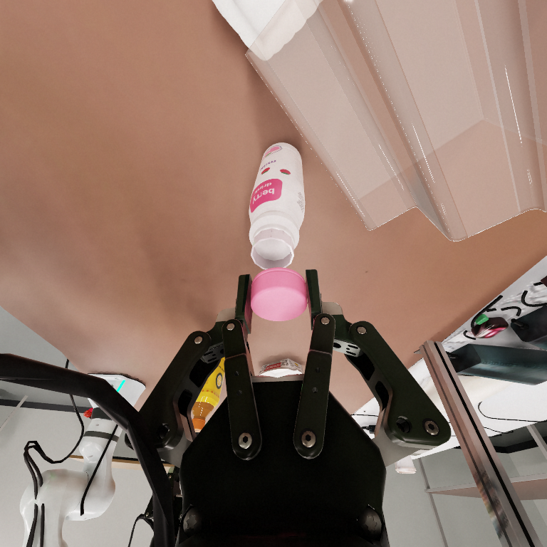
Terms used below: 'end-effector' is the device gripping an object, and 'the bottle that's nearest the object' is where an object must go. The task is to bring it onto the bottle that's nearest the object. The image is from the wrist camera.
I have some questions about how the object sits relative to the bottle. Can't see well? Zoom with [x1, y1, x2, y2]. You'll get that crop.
[230, 210, 340, 320]
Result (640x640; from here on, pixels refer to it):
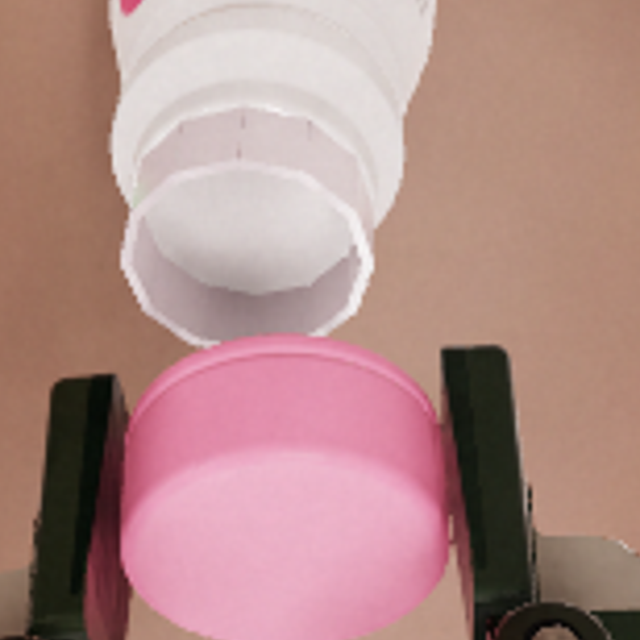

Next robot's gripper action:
Tilt the object's tail end 4° left, pivoting on its leading end. Move the object 6.8 mm left and 9.4 mm toward the camera. Then push it straight on.

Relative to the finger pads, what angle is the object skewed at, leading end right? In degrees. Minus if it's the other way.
0
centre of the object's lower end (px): (283, 439)
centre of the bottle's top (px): (245, 263)
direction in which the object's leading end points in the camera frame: [0.00, -0.72, 0.69]
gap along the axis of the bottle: 22.9 mm
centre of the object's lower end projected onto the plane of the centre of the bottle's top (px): (290, 319)
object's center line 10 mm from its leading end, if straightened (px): (279, 499)
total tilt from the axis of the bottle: 4°
